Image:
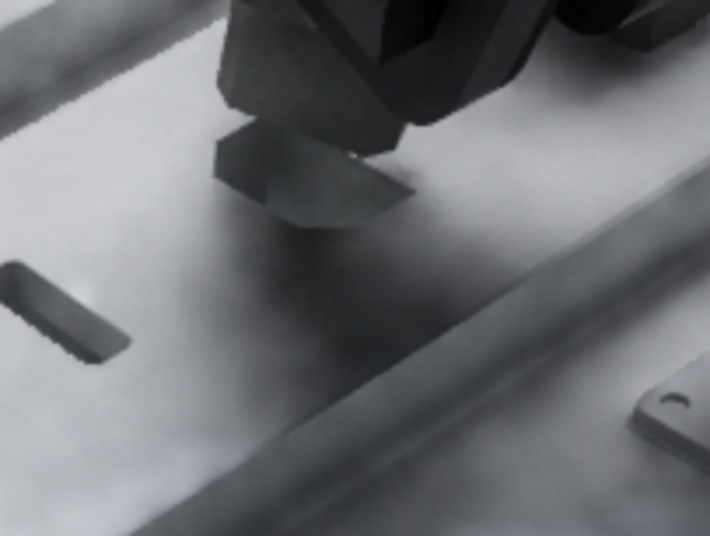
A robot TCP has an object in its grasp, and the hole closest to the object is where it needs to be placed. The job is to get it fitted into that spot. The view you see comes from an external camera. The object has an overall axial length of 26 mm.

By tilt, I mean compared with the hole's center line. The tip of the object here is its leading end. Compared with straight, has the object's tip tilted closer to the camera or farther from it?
Farther from the camera.
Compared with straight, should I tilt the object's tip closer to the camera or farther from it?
Closer to the camera.
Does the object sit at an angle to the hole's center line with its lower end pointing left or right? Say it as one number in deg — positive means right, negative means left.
-11
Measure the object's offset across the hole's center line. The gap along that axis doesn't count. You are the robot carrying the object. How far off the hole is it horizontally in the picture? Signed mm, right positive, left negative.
+0.9 mm
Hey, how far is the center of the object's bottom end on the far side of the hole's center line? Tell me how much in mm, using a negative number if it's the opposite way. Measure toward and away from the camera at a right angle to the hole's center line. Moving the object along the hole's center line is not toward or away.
2.0
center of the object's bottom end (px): [312, 103]
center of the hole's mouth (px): [298, 174]
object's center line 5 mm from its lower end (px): [327, 46]
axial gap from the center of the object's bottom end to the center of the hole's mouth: 4.9 mm
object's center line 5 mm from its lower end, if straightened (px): [316, 41]
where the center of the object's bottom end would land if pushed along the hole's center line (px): [309, 160]
